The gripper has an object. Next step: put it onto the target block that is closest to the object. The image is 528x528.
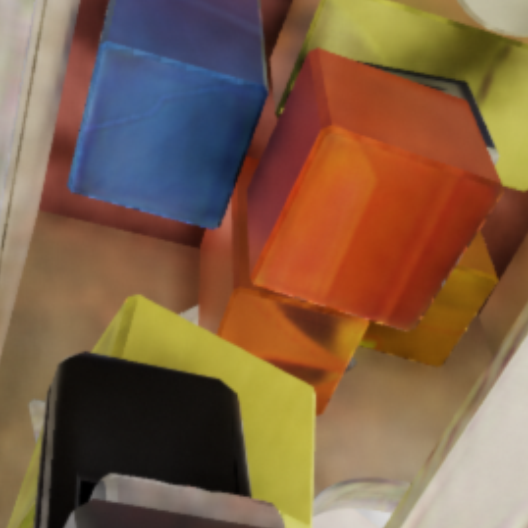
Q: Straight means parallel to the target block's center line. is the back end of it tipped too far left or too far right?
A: left
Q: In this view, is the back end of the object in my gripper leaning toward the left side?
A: Yes
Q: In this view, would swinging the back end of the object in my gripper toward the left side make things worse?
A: Yes
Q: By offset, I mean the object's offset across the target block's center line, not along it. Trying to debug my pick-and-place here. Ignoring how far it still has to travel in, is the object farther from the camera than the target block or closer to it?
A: Farther
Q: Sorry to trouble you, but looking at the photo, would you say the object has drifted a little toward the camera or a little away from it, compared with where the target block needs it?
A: away
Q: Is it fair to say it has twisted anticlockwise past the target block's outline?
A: No
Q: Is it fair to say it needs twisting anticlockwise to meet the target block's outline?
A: Yes
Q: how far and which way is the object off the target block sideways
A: 4.5 mm right
